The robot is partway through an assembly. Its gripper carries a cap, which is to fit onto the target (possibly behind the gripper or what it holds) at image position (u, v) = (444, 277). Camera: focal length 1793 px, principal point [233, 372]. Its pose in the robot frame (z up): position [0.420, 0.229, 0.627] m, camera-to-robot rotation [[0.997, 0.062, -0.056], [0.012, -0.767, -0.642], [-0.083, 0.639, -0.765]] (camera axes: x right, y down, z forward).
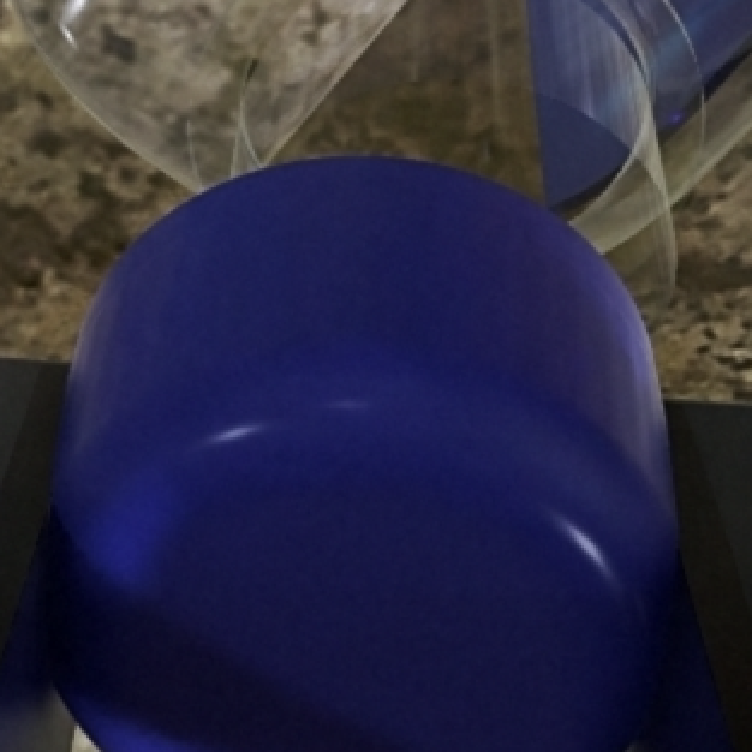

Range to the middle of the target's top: 10.1 cm
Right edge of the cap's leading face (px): [655, 410]
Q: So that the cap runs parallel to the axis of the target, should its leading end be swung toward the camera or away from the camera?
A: Toward
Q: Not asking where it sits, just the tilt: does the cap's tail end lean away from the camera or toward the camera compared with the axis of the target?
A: Toward
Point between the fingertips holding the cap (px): [346, 533]
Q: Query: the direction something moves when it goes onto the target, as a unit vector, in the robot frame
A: [0.00, 0.00, -1.00]
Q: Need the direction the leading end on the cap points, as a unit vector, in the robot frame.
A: [0.00, -0.07, -1.00]
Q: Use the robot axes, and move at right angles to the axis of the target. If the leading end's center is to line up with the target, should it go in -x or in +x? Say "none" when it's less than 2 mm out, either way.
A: +x
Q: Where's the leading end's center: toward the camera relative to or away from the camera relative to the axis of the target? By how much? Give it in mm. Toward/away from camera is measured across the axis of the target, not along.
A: Away, 3.0 mm
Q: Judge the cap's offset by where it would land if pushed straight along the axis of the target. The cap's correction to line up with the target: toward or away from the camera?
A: Toward
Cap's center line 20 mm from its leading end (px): [350, 674]
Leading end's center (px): [360, 406]
